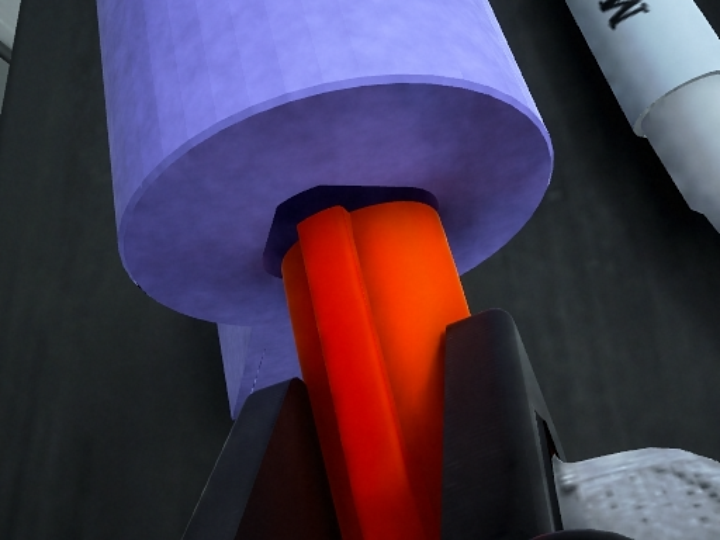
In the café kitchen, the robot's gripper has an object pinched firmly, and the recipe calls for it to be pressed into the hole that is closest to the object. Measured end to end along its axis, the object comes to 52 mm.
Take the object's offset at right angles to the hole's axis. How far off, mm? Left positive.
-1.0 mm
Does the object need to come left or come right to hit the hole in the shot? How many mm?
Left, 1.0 mm
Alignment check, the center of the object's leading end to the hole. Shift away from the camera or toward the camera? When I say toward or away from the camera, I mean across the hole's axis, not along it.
Toward
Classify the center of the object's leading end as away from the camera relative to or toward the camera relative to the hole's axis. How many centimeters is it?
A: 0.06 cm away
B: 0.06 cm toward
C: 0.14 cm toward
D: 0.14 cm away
D
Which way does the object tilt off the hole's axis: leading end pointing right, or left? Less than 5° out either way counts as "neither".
neither
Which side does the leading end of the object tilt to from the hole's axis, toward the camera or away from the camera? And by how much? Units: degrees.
Away, 2°
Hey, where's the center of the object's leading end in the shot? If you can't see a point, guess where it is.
(355, 242)
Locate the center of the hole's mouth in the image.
(345, 234)
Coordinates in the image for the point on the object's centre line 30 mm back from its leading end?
(411, 467)
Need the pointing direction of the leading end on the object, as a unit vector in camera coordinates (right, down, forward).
[-0.21, -0.86, 0.47]
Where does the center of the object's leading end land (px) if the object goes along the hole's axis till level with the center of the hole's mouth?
(354, 237)
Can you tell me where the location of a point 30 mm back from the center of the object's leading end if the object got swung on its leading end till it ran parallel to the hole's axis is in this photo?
(416, 467)
